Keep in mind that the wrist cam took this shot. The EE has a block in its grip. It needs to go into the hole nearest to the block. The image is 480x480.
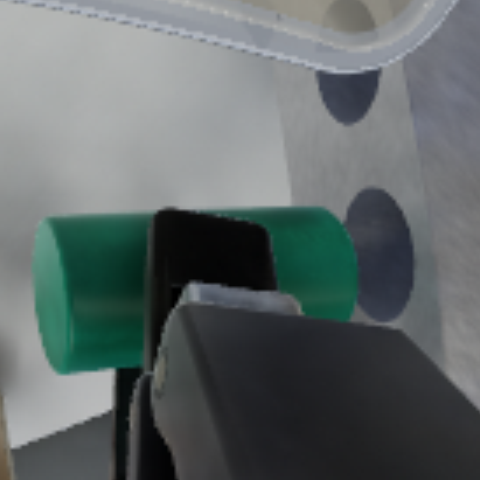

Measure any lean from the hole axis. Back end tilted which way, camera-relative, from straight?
Toward the camera.
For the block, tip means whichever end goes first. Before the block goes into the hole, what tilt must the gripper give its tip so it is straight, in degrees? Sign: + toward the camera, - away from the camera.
+8°
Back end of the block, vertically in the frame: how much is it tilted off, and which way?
2°, up
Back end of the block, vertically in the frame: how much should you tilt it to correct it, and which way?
2°, down
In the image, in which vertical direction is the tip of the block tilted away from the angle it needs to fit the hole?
Down
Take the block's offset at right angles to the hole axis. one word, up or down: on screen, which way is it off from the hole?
down
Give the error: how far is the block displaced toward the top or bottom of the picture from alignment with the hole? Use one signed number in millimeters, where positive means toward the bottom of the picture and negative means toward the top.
+2 mm
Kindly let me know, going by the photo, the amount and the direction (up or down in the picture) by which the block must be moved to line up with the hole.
Up, 2 mm
